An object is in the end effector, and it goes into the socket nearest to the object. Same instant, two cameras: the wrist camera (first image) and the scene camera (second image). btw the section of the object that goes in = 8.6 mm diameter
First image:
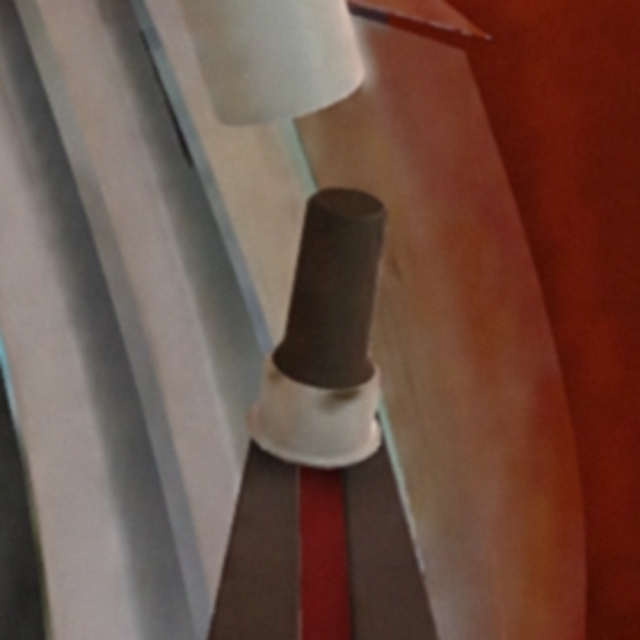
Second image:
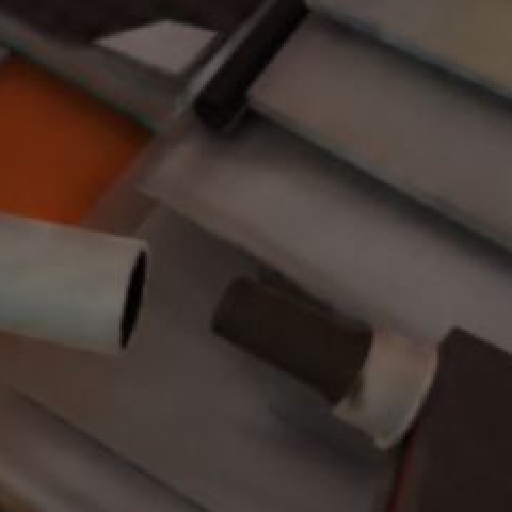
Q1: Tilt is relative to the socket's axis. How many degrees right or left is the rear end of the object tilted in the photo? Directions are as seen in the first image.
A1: 23° left.
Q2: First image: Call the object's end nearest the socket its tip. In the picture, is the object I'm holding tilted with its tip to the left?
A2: No
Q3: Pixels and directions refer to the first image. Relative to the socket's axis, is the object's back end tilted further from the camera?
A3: Yes
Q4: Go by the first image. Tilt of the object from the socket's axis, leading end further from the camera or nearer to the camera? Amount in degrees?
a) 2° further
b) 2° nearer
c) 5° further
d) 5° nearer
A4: d
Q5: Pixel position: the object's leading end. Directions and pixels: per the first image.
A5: x=348, y=201
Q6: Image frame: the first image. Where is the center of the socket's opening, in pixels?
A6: x=289, y=96
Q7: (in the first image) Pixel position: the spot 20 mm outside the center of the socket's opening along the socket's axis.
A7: x=346, y=282
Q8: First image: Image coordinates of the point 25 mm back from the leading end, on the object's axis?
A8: x=316, y=412
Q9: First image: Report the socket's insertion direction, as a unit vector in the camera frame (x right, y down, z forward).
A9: [-0.26, -0.83, -0.49]
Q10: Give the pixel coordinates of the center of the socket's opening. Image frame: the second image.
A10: x=134, y=299
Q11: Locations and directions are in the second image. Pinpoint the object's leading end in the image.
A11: x=223, y=302
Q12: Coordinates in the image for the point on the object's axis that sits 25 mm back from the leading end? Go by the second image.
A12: x=394, y=389
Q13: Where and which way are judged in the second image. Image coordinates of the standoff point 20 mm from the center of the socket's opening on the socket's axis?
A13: x=286, y=331
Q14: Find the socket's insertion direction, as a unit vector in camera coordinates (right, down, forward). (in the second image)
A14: [-0.97, -0.20, 0.12]
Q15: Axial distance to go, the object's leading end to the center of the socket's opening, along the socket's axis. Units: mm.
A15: 11.7 mm
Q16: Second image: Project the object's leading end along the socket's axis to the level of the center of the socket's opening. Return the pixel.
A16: x=135, y=284
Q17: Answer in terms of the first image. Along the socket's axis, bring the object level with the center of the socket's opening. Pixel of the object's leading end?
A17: x=315, y=89
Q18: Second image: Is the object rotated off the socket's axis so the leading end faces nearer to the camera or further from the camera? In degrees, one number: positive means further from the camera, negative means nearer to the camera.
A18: -19
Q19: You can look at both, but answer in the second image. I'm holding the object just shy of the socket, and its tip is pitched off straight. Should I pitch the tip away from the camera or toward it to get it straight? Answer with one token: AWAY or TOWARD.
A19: AWAY
